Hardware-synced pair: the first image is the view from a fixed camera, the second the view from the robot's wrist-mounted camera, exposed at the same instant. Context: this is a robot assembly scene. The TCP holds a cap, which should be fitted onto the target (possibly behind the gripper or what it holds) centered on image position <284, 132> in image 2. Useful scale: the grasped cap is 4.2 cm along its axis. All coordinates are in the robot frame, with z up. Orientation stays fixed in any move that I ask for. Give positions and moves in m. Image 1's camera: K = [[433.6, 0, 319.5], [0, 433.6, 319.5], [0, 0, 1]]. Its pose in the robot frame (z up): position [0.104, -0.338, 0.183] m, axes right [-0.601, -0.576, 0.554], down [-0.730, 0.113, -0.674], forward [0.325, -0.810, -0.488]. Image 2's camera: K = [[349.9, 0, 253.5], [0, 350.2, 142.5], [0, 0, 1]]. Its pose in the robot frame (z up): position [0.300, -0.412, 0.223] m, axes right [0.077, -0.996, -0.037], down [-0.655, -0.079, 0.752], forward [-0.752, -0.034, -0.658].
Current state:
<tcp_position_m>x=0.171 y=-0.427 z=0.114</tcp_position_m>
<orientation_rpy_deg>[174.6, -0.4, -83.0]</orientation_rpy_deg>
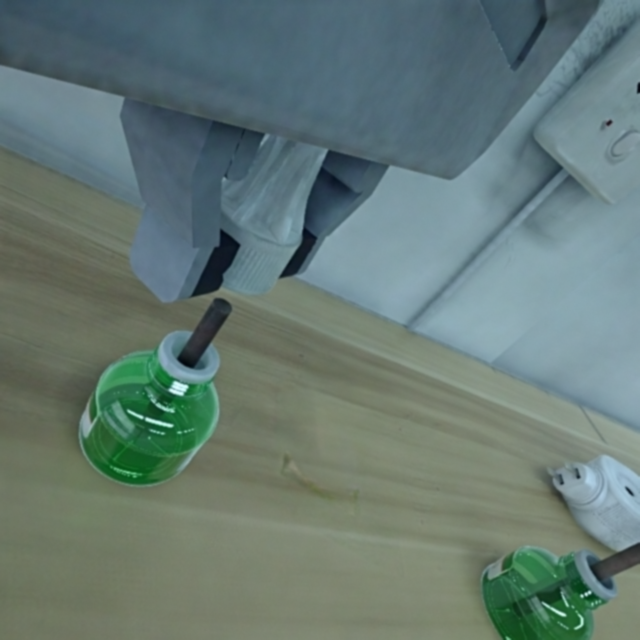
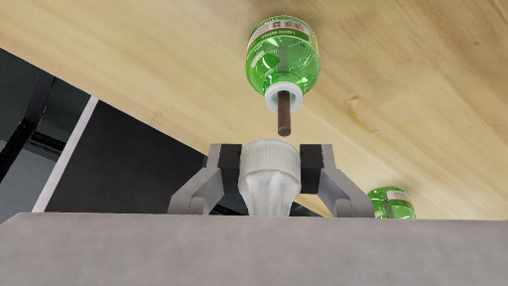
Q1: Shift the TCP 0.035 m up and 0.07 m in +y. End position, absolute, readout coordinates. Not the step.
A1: x=0.171 y=-0.357 z=0.149
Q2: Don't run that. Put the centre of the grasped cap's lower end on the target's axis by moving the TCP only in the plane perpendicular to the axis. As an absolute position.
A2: x=0.170 y=-0.435 z=0.114
